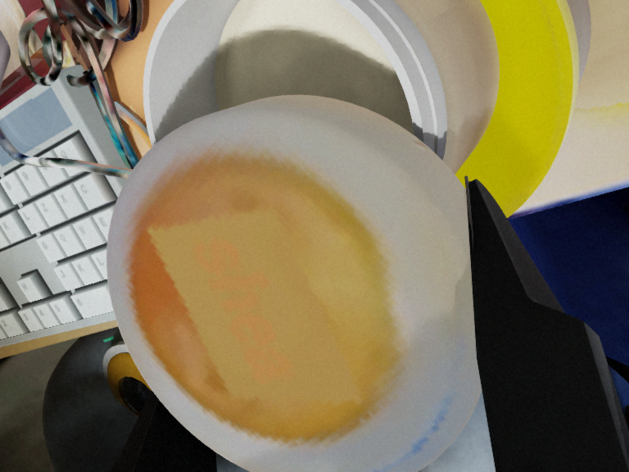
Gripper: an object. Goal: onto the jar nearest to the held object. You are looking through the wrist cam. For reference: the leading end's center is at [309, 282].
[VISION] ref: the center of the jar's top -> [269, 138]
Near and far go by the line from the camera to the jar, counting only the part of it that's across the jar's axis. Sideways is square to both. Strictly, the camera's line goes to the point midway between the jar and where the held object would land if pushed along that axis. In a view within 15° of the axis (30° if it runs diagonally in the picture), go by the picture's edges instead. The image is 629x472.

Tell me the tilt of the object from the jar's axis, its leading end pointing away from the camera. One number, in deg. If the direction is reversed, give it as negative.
8

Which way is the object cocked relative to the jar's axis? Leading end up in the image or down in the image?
down

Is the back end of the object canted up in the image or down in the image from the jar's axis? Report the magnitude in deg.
up, 2 deg
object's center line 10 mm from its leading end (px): [286, 306]
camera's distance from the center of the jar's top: 11.9 cm
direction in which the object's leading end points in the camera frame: [0.39, -0.33, 0.86]
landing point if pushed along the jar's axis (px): [335, 254]
